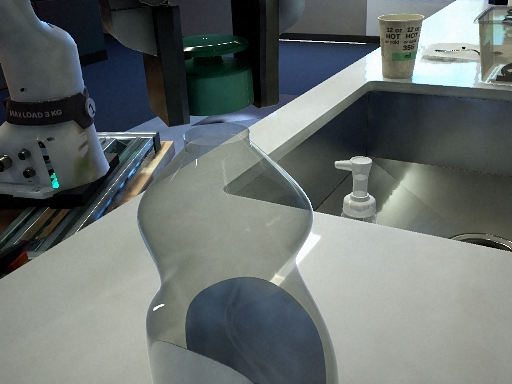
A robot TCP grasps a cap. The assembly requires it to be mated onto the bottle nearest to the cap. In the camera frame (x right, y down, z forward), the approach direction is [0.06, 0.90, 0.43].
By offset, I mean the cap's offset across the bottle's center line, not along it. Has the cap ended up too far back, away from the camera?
Yes
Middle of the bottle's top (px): (217, 144)
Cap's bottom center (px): (211, 102)
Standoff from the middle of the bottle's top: 13.7 mm
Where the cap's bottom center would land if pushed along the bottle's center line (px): (215, 139)
